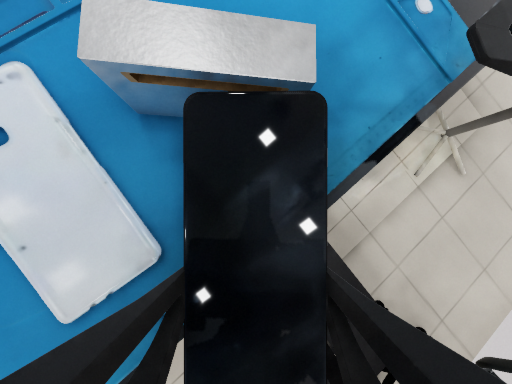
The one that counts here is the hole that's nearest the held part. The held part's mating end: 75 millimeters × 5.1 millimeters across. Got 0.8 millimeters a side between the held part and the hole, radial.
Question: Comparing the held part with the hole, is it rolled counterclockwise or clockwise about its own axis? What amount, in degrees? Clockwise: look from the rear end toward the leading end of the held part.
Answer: 8° counterclockwise

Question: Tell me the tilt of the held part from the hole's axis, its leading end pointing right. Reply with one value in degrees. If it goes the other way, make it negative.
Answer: -1

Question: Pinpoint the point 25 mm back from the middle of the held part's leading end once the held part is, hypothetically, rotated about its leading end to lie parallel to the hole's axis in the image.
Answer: [254, 138]

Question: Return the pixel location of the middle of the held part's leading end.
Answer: [255, 92]

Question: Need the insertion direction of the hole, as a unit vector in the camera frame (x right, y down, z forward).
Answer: [0.02, -1.00, 0.07]

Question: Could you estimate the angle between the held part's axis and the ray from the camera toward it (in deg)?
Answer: 62

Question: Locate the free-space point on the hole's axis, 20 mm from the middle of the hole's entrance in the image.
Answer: [208, 121]

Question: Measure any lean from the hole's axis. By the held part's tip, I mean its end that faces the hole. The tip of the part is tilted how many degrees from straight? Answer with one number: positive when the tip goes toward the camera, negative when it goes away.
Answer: +4°

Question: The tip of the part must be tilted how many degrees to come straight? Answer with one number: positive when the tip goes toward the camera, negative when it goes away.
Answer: -4°

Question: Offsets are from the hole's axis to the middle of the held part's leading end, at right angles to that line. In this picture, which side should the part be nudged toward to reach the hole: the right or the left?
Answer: It should be nudged toward the left.

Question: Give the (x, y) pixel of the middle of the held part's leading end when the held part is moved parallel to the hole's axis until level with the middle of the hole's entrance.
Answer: [256, 86]

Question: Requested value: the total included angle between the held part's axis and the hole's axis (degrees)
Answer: 4
